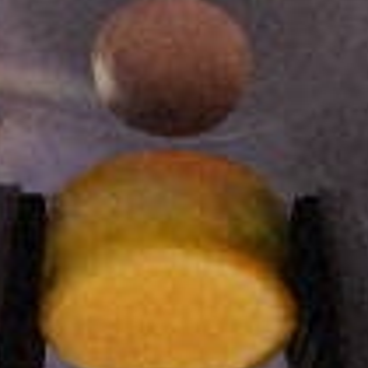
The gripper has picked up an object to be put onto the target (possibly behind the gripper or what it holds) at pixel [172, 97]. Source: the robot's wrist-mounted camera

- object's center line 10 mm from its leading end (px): (166, 293)
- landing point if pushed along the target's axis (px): (171, 131)
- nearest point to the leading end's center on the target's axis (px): (169, 189)
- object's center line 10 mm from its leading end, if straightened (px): (166, 291)
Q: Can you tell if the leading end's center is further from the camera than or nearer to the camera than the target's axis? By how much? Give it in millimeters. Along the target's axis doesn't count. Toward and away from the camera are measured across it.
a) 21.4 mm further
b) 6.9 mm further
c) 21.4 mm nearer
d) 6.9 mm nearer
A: b
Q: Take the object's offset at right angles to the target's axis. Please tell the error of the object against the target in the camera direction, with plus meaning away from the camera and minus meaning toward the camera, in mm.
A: +6.9 mm
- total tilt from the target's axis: 3°
